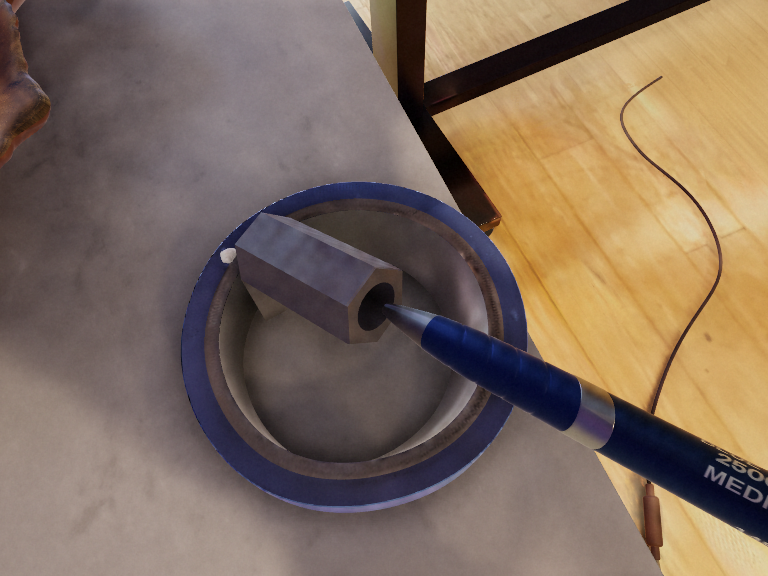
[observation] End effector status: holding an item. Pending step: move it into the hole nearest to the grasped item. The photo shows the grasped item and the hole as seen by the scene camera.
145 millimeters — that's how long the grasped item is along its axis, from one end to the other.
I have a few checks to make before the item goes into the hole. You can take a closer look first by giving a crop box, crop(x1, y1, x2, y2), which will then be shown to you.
crop(350, 230, 540, 420)
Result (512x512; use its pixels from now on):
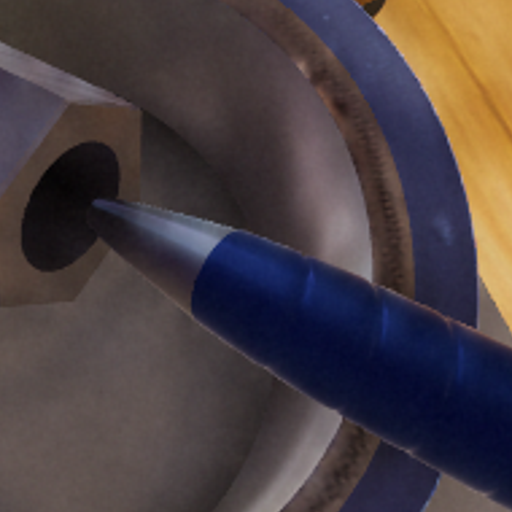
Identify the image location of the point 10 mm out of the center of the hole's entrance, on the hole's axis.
(159, 253)
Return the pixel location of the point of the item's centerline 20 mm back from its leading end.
(281, 308)
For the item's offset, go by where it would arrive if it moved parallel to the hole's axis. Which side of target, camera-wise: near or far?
Far.
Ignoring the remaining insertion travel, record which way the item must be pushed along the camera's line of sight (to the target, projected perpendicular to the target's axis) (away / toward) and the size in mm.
Toward, 1.6 mm
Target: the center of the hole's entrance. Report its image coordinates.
(71, 207)
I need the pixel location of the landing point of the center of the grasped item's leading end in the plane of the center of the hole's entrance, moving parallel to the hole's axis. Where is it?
(83, 204)
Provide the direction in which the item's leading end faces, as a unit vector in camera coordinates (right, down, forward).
[-0.75, -0.37, 0.54]
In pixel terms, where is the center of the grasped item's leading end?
(96, 211)
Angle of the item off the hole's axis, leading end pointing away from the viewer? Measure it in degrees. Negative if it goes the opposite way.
0
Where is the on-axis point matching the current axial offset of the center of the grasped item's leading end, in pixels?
(84, 213)
